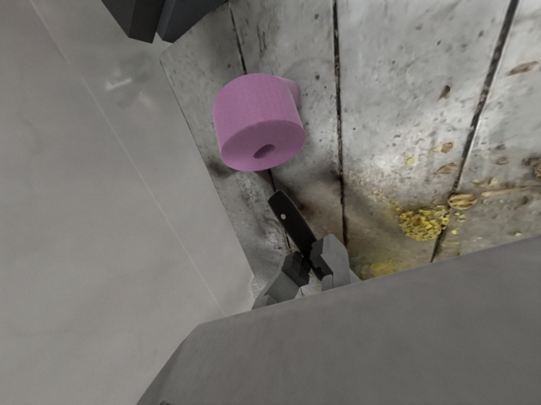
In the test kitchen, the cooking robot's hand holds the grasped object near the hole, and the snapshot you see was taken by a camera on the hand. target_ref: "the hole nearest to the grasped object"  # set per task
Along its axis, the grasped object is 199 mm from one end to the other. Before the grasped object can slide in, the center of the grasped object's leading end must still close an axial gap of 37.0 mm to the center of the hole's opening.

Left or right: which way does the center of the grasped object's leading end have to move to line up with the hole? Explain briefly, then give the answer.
Leading end at (273, 193), hole at (264, 152)
Gap along the axis ≈ 37.0 mm
Pushed straight in, it lands at (262, 152)
Its miss has a component of 1.7 px left
Scale that way ≈ 1.19 px/mm
Offset = 1.7 / 1.19 = 1.4 mm
Answer: Right
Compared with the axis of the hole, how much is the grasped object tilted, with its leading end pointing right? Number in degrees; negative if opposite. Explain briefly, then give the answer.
Leading end at (273, 193)
30 mm back along its center line: (294, 226)
If it were straight, that would be at (283, 231)
The difference has a component of 11.9 px right
At about 1.33 px/mm, that's 11.9 / 1.33 = 8.9 mm
Its back end leans asin(8.9 / 30) = 17° that way, so its leading end points left
Answer: -17
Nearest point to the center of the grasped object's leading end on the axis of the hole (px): (275, 193)
